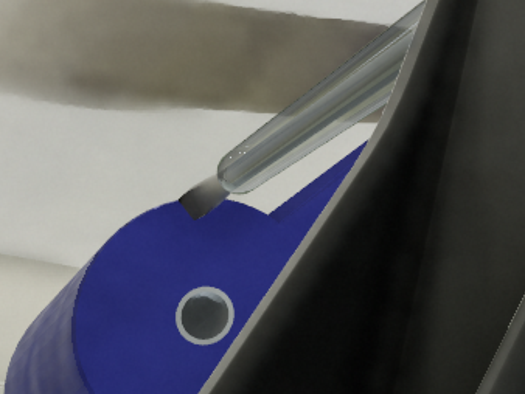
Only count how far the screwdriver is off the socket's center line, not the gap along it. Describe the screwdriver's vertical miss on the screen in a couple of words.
Too far up

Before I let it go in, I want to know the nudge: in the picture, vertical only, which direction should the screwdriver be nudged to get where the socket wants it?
Down

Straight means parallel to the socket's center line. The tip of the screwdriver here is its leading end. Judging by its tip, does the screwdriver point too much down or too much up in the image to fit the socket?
up

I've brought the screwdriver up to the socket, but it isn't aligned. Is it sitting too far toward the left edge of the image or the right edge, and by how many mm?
The left edge, 9.1 mm

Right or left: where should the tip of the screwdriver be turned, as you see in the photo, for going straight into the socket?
right

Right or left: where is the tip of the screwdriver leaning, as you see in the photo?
left

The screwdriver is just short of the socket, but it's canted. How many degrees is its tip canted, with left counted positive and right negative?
+2.3°
